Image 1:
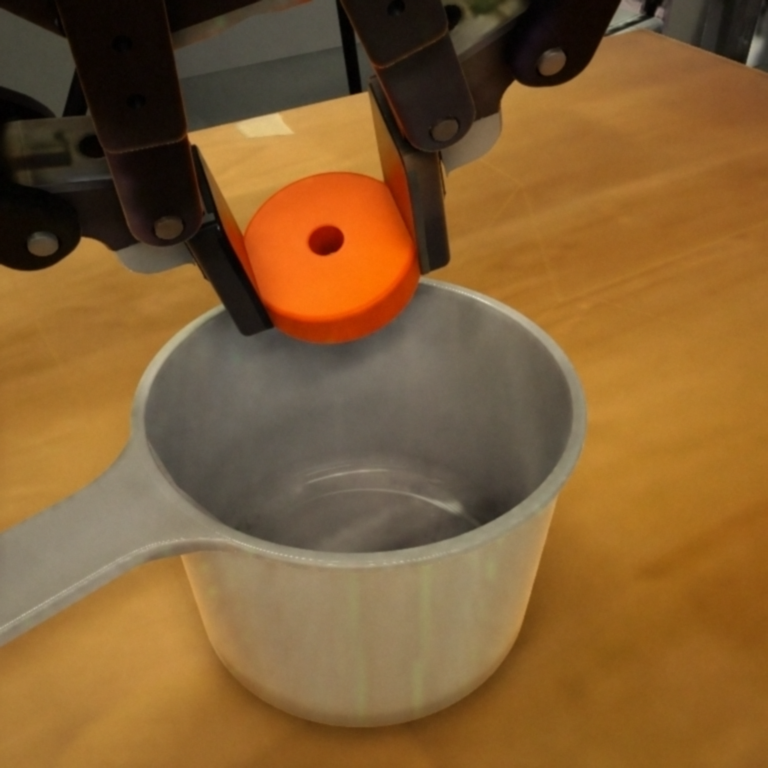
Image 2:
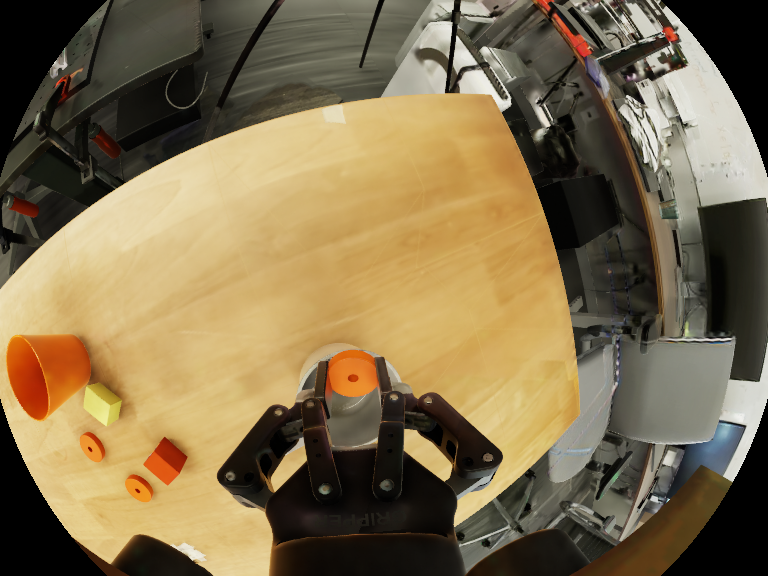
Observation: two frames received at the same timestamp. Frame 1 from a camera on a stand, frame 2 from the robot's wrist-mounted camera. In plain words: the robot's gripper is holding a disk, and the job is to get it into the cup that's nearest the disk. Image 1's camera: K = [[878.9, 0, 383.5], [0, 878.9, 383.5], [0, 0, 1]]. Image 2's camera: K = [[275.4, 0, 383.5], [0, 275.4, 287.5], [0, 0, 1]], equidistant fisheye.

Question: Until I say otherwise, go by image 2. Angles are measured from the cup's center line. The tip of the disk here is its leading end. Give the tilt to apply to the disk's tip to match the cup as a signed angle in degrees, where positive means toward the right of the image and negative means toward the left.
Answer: -12°
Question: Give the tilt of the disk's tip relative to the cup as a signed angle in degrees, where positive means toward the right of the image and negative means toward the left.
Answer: +12°
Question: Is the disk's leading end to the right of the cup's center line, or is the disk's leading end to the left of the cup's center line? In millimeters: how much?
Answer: Left, 0.8 mm
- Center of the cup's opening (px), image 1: (359, 389)
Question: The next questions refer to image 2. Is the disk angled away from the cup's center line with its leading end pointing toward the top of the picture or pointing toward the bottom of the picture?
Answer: Up
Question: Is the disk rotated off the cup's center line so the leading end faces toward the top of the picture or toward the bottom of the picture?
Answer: Up
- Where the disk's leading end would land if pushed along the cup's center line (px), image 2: (350, 366)
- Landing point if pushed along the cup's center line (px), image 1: (337, 304)
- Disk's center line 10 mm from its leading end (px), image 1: (327, 241)
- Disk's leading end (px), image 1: (336, 269)
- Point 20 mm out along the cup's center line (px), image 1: (357, 302)
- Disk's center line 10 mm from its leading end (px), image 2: (353, 378)
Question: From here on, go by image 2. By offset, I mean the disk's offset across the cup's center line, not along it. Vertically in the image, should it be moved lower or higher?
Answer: Lower
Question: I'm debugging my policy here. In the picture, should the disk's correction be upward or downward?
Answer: Downward
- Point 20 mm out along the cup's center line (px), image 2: (358, 413)
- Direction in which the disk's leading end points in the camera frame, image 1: [0.14, 0.44, 0.89]
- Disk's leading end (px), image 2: (353, 369)
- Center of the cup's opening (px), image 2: (352, 403)
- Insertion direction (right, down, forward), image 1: [0.00, 0.78, 0.63]
